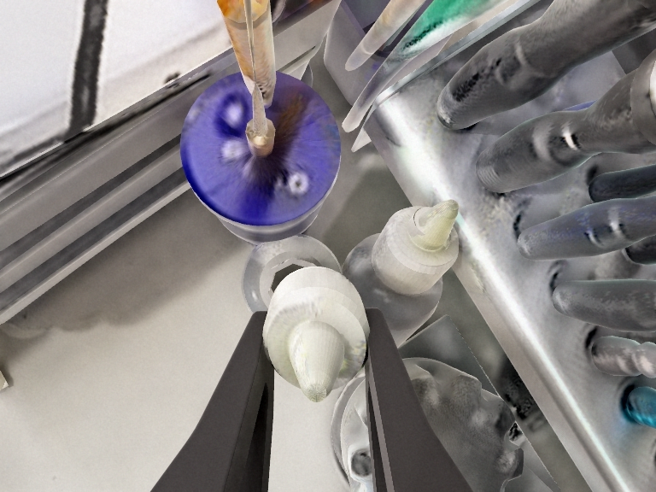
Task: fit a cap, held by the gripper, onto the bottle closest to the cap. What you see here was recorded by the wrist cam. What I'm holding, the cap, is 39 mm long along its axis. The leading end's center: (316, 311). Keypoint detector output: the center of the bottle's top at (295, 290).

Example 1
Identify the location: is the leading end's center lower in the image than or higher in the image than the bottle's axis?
lower

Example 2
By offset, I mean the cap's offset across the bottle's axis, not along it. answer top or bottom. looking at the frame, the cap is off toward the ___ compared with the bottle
bottom

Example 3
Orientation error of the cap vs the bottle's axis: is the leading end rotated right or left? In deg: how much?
right, 4 deg

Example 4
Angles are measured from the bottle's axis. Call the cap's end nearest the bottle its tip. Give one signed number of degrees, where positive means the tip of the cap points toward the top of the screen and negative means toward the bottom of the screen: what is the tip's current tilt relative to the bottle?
12

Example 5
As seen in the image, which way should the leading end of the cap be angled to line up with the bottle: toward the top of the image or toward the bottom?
bottom

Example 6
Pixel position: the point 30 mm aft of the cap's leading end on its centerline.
(313, 365)

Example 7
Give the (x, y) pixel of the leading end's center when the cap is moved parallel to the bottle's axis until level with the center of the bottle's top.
(313, 302)

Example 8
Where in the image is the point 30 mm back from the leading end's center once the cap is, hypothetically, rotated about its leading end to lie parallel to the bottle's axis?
(324, 332)

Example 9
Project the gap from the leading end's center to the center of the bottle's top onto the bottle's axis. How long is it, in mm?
Unclear when looking along the axis: probably 7 to 22 mm. A side view would settle it.
